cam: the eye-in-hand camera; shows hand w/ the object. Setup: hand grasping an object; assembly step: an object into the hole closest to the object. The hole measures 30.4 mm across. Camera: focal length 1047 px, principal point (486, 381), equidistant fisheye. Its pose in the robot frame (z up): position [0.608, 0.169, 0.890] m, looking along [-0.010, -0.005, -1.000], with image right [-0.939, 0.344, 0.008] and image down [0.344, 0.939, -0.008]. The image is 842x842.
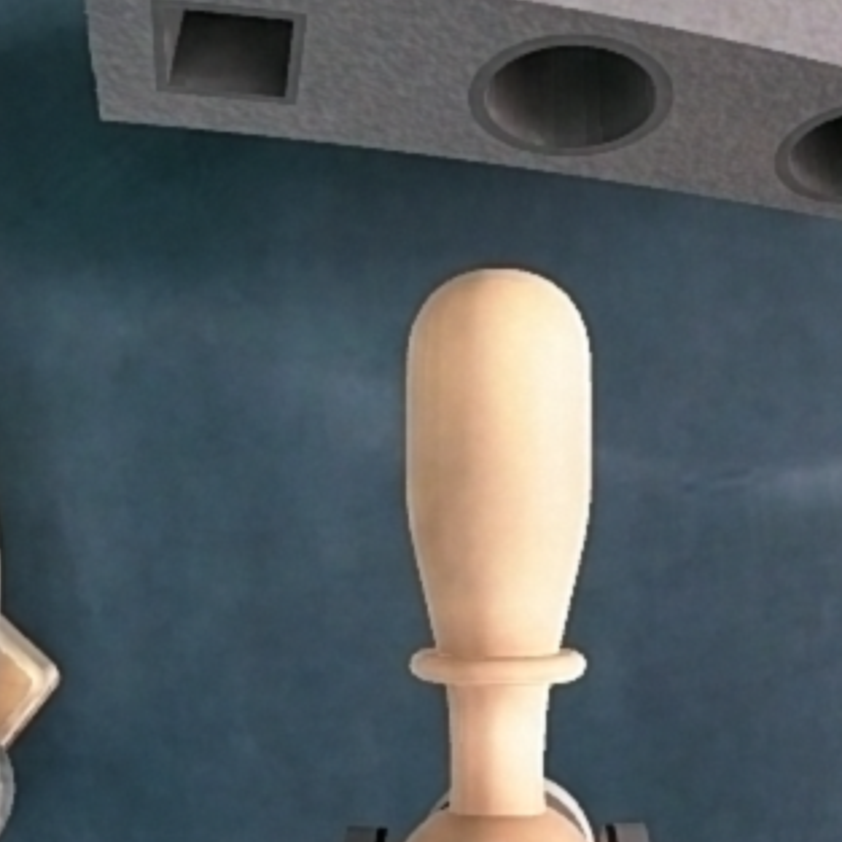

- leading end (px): (498, 274)
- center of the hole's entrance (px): (571, 99)
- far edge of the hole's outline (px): (569, 148)
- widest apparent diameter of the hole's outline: 172 px
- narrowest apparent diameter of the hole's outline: 102 px
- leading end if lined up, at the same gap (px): (575, 256)
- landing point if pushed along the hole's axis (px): (500, 120)
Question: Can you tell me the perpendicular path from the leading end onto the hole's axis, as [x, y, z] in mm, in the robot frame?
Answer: [-12.4, 2.2, 6.3]
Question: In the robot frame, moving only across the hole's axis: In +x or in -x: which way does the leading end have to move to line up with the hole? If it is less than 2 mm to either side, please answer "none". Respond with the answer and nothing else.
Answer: -x
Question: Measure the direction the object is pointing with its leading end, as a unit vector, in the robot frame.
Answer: [-0.34, -0.92, -0.17]
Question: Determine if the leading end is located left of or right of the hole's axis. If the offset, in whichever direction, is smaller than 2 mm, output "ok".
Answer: left
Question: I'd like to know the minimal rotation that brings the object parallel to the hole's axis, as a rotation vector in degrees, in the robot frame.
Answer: [11, -4, -1]
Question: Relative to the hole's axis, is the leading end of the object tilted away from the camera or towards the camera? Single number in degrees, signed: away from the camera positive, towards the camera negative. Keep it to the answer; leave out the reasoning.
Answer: -12
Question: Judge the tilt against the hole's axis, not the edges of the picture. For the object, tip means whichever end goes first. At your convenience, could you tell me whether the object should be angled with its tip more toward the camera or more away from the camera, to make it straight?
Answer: Away
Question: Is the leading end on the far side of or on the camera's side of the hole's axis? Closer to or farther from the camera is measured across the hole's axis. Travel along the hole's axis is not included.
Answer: far side
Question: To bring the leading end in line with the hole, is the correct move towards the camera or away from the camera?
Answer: towards
